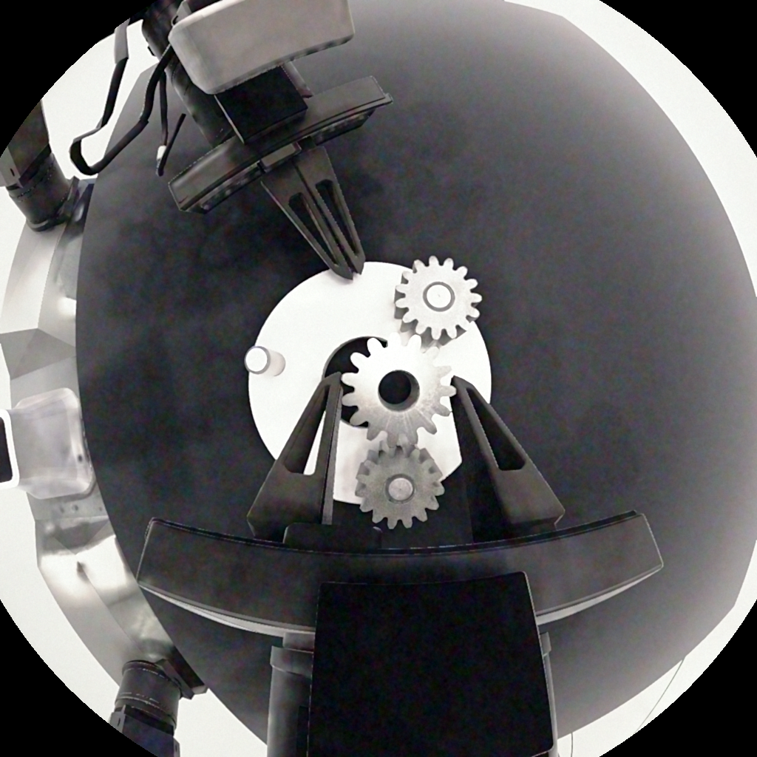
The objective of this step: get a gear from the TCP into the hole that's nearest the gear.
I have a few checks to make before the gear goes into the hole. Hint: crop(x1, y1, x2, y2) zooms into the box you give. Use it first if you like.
crop(320, 290, 570, 540)
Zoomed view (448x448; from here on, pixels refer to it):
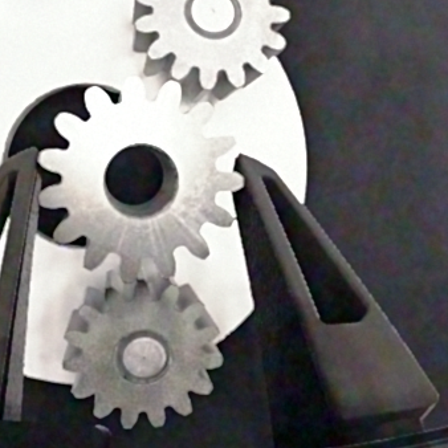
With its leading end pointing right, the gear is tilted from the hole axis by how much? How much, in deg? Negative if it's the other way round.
-2
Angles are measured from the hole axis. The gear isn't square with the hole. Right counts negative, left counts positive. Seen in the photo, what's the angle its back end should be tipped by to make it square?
2°
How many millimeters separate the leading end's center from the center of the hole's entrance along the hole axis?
Unclear when looking along the axis: roughly 13 to 30 mm. A look from the side would help.
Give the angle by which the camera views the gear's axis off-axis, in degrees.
4°
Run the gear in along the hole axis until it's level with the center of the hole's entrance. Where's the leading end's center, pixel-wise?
(130, 175)
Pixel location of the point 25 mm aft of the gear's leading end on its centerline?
(140, 180)
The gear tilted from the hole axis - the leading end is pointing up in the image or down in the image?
up
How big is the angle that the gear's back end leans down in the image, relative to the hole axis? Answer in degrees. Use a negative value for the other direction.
3
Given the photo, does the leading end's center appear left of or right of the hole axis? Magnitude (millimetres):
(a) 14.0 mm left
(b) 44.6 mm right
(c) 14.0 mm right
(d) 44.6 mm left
c
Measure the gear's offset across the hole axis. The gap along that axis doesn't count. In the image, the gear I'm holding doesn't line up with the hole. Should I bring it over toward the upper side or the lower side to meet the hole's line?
upper
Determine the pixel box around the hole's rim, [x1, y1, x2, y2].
[2, 82, 168, 248]
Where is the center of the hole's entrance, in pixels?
(84, 165)
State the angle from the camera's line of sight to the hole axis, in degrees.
4°
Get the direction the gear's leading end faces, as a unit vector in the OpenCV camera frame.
[-0.01, -0.01, 1.00]
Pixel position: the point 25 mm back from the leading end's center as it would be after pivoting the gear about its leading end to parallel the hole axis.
(137, 174)
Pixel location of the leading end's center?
(133, 175)
